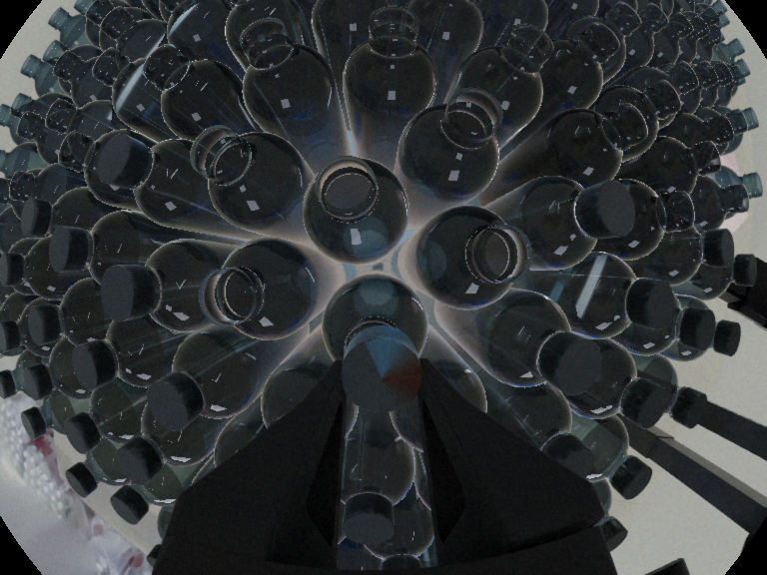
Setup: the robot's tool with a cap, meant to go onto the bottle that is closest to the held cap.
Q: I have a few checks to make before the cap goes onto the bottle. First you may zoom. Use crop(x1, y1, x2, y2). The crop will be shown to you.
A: crop(320, 290, 440, 410)
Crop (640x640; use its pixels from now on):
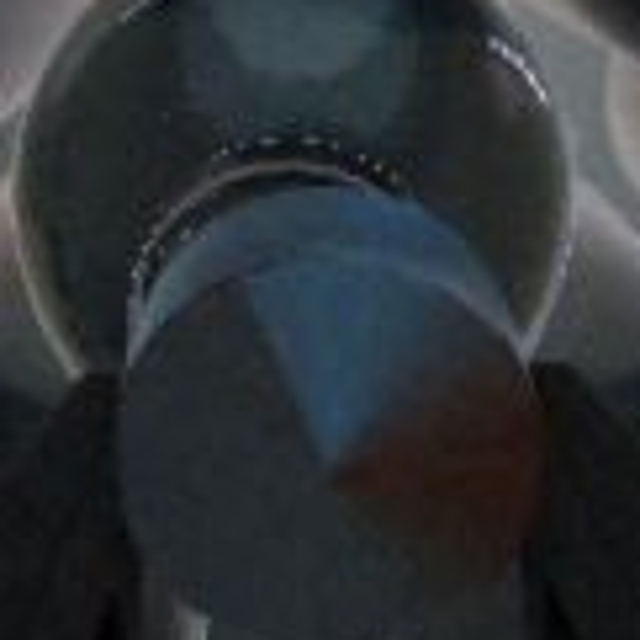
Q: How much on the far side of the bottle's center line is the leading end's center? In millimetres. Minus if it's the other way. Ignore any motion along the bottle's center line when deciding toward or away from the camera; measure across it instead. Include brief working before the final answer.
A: Leading end at (325, 371), bottle at (286, 350)
Gap along the axis ≈ 4.0 mm
Pushed straight on, it lands at (325, 355)
Its miss has a component of 5.3 px farther from the camera
Scale that way ≈ 12.76 px/mm
Offset = 5.3 / 12.76 = 0.4 mm
Answer: 0.4
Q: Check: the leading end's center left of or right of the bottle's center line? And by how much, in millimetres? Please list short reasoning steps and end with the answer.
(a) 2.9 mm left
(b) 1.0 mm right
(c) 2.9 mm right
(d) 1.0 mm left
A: Leading end at (325, 371), bottle at (286, 350)
Gap along the axis ≈ 4.0 mm
Pushed straight on, it lands at (325, 355)
Its miss has a component of 38.5 px right
Scale that way ≈ 13.31 px/mm
Offset = 38.5 / 13.31 = 2.9 mm
Answer: c
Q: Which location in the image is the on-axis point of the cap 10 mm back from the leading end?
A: (327, 425)
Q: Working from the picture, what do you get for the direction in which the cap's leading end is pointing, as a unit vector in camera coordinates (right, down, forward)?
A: [-0.02, -0.14, 0.99]
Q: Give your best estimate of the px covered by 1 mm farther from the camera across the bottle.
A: 12.8
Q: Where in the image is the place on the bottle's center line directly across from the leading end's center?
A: (286, 366)
